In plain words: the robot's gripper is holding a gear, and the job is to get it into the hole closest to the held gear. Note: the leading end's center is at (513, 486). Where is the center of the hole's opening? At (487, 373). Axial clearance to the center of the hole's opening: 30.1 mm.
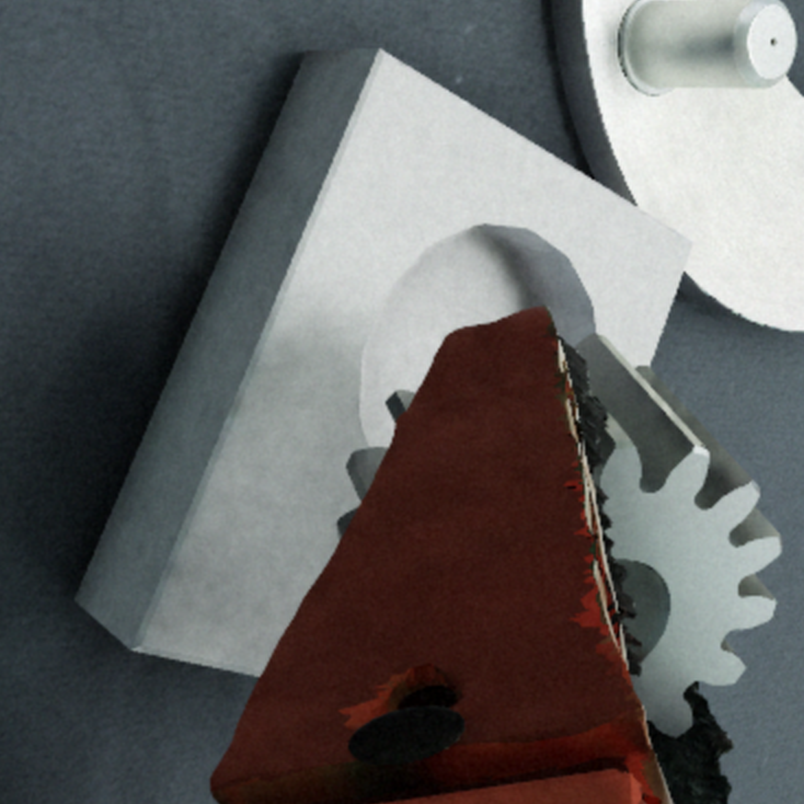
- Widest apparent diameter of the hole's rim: 302 px
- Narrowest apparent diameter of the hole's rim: 232 px
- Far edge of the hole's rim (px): (589, 411)
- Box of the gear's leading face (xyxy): [337, 324, 674, 633]
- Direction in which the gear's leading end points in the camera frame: [-0.35, -0.39, 0.85]
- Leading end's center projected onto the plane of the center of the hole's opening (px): (375, 431)
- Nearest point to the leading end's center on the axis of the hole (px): (632, 415)

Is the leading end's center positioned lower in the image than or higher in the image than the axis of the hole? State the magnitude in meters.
0.013 m lower

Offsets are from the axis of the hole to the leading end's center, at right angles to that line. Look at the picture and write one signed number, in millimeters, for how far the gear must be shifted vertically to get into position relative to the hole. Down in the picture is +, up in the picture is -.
-13 mm

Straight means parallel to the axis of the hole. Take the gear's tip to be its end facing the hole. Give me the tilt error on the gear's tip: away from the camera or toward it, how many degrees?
Away from the camera, 10°

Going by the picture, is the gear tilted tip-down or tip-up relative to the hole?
tip-up

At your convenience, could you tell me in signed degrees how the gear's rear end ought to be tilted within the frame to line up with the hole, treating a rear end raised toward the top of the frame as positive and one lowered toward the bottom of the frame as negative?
+22°

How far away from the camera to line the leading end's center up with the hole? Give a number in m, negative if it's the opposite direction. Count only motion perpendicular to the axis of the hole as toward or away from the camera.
0.015

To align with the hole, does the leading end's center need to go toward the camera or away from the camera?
Away
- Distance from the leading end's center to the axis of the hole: 0.020 m
